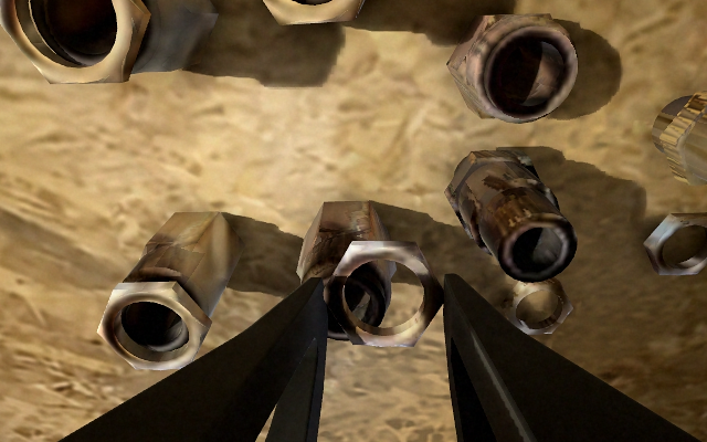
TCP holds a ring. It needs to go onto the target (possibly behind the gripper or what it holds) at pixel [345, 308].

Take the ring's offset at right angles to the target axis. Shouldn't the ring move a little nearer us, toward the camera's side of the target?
No
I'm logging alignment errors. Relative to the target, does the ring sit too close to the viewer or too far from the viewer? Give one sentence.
It sits too close to the viewer.
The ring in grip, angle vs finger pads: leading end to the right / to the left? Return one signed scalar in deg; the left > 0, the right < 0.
0
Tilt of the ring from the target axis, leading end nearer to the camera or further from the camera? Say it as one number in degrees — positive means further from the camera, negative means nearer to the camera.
9
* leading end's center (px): (383,291)
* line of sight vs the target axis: 35 deg
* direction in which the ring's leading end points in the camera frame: [0.08, -0.26, 0.96]
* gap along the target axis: 6.4 mm
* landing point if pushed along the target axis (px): (382,277)
